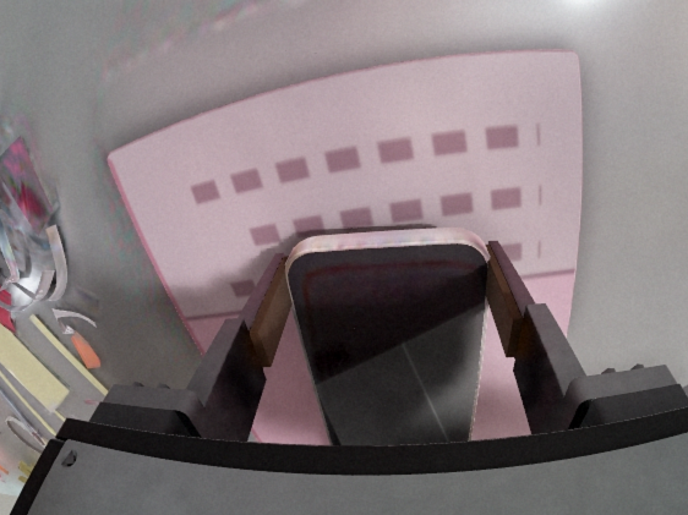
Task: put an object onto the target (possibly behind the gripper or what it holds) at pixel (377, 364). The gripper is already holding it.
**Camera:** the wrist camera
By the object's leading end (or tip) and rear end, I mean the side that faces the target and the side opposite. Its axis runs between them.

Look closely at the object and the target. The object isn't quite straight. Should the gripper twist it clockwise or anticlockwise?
anticlockwise
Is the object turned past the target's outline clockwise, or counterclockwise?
clockwise
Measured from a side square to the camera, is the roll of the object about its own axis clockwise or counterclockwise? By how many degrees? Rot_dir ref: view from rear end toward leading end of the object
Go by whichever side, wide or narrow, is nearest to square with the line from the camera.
Counterclockwise, 3°
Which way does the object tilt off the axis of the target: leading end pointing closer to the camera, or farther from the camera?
Farther
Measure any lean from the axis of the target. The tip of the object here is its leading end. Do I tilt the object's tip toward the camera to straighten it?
Yes.
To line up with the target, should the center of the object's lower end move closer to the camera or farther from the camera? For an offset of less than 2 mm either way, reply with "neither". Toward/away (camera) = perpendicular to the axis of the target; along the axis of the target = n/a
Farther
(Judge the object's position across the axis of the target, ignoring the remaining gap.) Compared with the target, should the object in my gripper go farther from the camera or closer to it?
It should go farther from the camera.
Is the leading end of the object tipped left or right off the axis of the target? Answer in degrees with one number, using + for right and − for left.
-1
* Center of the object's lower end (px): (397, 383)
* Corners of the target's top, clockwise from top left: (102, 154), (579, 49), (536, 470), (289, 485)
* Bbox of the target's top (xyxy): [102, 49, 579, 485]
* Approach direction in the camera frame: [0.07, -0.57, 0.82]
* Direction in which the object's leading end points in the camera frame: [0.06, -0.55, 0.83]
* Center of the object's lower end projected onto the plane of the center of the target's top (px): (397, 353)
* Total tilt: 2°
